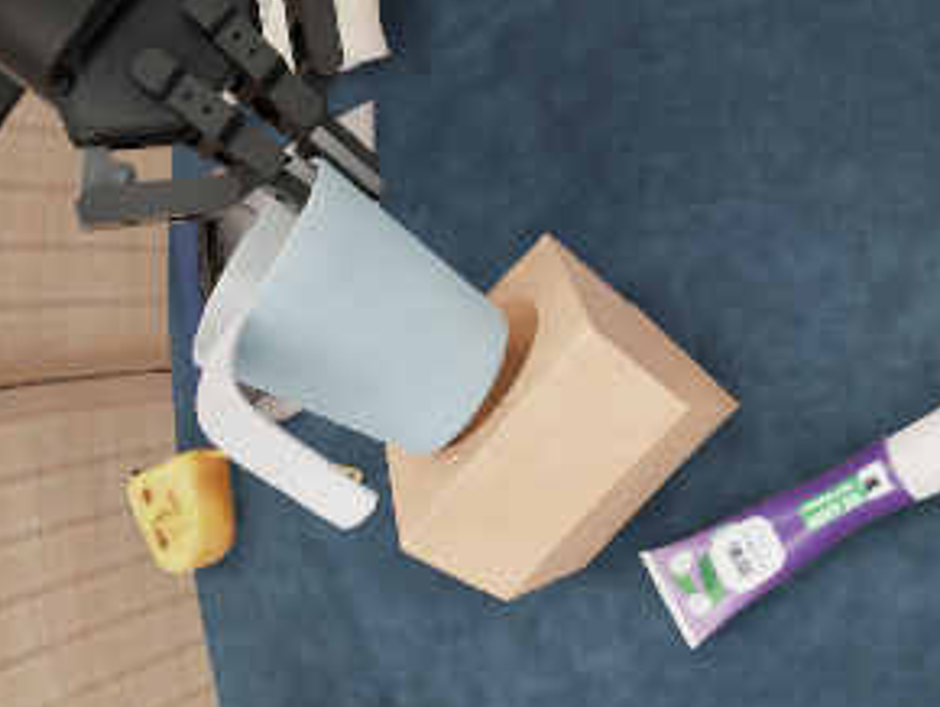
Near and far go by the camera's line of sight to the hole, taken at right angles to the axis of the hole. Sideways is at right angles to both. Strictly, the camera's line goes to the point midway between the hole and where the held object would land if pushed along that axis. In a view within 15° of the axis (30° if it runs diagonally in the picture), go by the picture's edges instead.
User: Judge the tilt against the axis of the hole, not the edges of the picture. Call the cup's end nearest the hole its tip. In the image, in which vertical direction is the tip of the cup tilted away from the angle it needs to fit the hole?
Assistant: Up
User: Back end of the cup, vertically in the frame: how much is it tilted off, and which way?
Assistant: 2°, down
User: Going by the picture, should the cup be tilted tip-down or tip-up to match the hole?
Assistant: tip-down
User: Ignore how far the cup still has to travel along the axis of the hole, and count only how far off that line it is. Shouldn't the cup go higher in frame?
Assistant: Yes
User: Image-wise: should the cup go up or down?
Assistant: Up
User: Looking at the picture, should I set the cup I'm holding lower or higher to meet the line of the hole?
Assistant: higher
